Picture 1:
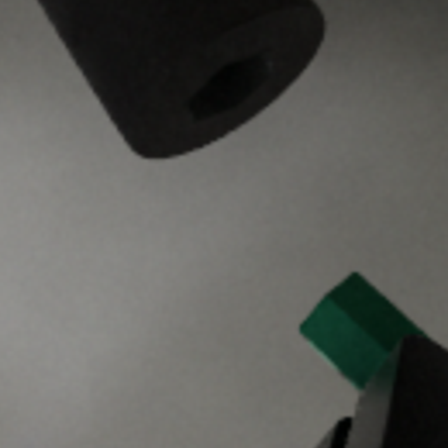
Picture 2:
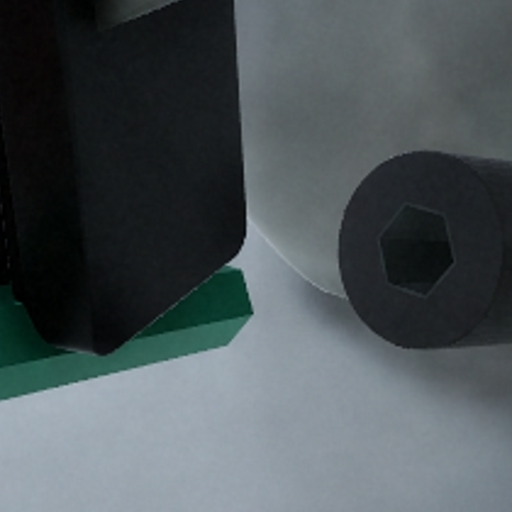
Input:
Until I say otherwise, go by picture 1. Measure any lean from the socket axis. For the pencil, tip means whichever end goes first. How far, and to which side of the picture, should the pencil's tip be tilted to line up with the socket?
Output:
11° to the right
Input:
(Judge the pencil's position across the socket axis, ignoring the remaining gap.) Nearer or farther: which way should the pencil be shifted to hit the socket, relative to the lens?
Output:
Nearer
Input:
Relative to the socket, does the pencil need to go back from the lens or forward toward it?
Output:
Forward toward the lens, 9.8 mm.
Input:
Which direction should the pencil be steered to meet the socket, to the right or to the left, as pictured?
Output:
It should be steered to the right.
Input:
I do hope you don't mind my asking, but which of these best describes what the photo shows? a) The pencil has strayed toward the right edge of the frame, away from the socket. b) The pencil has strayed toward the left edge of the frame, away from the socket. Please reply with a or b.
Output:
b
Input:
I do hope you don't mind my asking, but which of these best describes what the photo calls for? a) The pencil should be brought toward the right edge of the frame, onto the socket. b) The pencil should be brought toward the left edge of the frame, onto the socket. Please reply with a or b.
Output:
a
